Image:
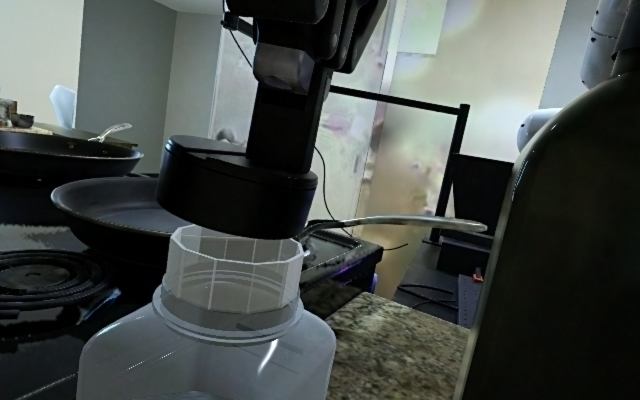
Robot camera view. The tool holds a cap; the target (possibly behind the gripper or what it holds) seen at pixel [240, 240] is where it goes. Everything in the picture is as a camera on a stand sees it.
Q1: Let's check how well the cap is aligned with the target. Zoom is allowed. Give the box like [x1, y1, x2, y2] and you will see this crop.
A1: [80, 70, 380, 370]
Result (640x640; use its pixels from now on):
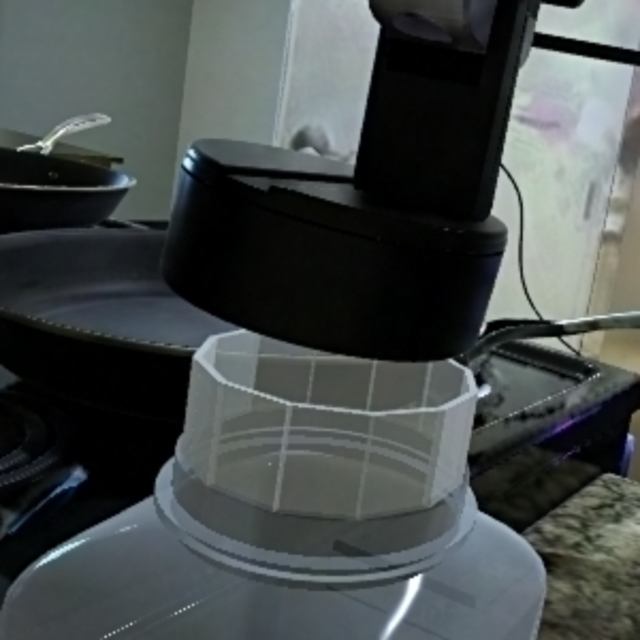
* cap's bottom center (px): (325, 301)
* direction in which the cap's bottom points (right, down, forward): [-0.28, 0.94, 0.18]
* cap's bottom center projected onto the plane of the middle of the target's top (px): (317, 357)
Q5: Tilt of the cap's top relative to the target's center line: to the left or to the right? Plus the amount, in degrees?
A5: right, 6 deg
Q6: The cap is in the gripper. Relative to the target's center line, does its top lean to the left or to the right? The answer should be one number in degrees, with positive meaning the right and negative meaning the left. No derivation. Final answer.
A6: 6
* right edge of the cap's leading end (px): (475, 336)
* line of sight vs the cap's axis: 74 deg
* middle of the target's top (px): (341, 364)
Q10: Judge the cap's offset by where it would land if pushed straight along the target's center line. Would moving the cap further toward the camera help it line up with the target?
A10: Yes
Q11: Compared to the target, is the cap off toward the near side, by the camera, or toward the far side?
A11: Toward the far side, 2.5 mm.
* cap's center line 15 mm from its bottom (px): (346, 219)
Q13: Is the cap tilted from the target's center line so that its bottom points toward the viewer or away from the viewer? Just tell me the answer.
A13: away
